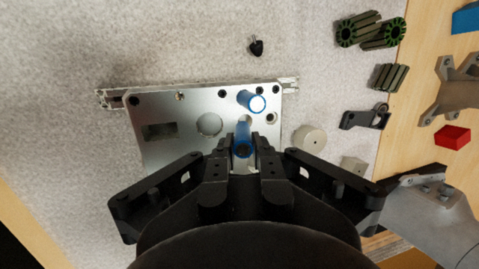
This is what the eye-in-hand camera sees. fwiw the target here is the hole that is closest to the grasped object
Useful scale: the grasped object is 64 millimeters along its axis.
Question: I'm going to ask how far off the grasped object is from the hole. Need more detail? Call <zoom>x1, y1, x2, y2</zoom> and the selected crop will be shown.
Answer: <zoom>200, 70, 300, 170</zoom>
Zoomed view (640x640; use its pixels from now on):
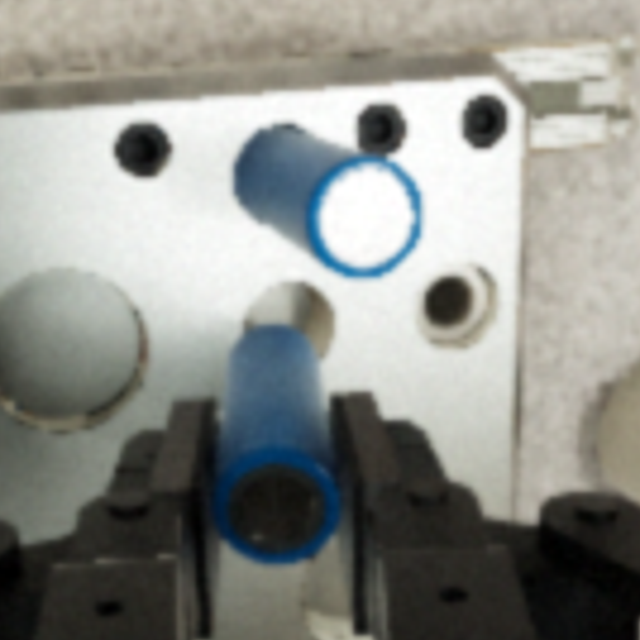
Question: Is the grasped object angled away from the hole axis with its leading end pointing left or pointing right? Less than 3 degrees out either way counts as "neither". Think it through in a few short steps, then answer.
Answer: Leading end at [273, 366]
50 mm back along its center line: [275, 469]
If it were straight, that would be at [355, 461]
The difference has a component of 77.3 px left
At about 6.37 px/mm, that's 77.3 / 6.37 = 12.1 mm
Its back end leans asin(12.1 / 50) = 14° that way, so its leading end points right
Final answer: right
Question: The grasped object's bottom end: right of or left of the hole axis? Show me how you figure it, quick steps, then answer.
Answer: Leading end at [273, 366], hole at [289, 329]
Gap along the axis ≈ 3.3 mm
Pushed straight in, it lands at [269, 362]
Its miss has a component of 20.4 px left
Scale that way ≈ 4.88 px/mm
Offset = 20.4 / 4.88 = 4.2 mm
Final answer: left
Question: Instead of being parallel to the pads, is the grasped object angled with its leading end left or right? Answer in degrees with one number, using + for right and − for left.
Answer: 0
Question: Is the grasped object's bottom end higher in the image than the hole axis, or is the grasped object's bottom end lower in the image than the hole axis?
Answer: lower
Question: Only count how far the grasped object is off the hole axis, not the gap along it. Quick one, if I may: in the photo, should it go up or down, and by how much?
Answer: Up, 6.5 mm
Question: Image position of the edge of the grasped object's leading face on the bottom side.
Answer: [272, 410]
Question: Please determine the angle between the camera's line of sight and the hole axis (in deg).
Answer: 22 degrees
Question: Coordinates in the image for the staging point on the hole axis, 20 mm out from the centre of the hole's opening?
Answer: [319, 357]
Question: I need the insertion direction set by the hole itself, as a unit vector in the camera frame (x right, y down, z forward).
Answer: [-0.23, -0.33, 0.92]
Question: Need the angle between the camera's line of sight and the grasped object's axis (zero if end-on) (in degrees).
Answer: 18 degrees
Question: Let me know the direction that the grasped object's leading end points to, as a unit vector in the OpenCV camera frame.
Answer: [0.01, -0.35, 0.94]
